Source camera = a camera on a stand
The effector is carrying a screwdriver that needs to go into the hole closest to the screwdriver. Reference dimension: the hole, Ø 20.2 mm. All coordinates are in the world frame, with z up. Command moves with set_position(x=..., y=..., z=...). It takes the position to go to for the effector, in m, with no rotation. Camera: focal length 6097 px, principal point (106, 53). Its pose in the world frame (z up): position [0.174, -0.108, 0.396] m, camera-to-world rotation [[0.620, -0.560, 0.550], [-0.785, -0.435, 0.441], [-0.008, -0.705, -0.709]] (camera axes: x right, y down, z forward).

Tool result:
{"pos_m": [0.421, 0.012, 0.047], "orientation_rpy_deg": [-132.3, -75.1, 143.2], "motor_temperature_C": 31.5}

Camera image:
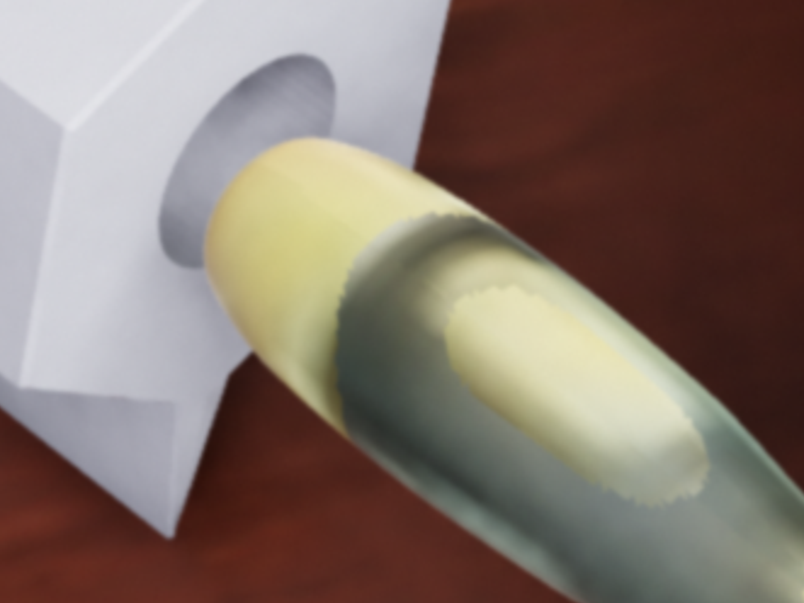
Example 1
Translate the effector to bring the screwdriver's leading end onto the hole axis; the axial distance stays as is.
set_position(x=0.425, y=0.011, z=0.046)
